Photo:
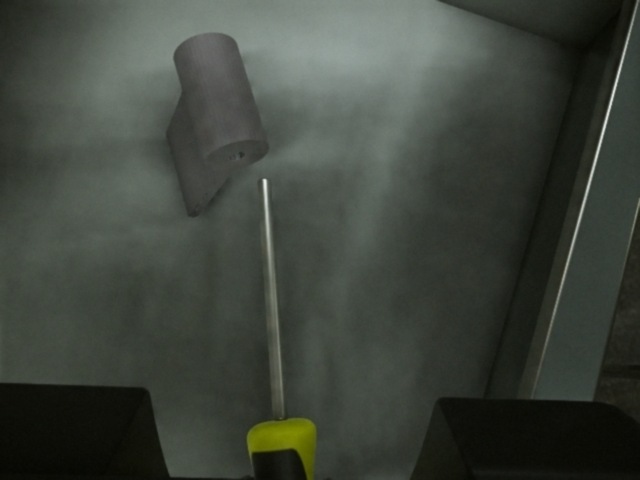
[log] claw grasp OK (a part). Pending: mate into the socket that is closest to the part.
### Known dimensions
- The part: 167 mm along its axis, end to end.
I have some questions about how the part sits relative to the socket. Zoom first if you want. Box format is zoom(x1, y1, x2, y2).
zoom(190, 140, 320, 270)
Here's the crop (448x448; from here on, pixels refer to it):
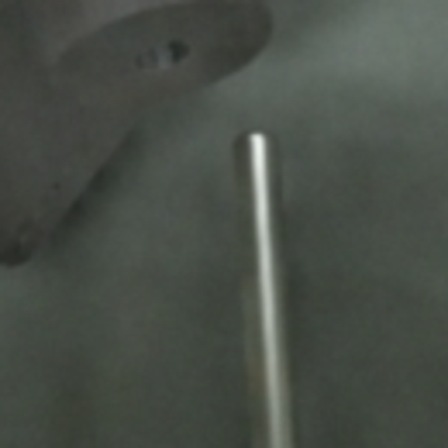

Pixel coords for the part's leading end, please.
[255, 136]

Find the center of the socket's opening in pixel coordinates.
[162, 56]

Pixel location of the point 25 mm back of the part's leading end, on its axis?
[274, 377]

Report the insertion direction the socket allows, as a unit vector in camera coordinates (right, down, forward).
[-0.30, -0.93, 0.21]

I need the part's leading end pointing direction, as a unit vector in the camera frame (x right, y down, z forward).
[-0.10, -0.96, 0.28]

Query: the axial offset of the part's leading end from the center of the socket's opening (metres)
0.0071 m

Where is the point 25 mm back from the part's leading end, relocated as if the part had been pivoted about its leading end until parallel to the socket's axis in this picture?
[328, 370]

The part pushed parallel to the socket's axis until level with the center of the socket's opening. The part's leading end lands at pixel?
[235, 71]

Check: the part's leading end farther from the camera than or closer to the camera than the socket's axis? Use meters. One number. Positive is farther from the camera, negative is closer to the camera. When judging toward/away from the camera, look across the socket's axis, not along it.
0.0087

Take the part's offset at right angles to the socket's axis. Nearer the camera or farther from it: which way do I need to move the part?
Nearer the camera.

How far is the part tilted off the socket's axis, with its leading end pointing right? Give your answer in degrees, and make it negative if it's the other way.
12

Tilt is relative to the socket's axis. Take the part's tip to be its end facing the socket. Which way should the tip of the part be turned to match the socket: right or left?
Left

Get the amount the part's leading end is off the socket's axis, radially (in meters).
0.0108 m
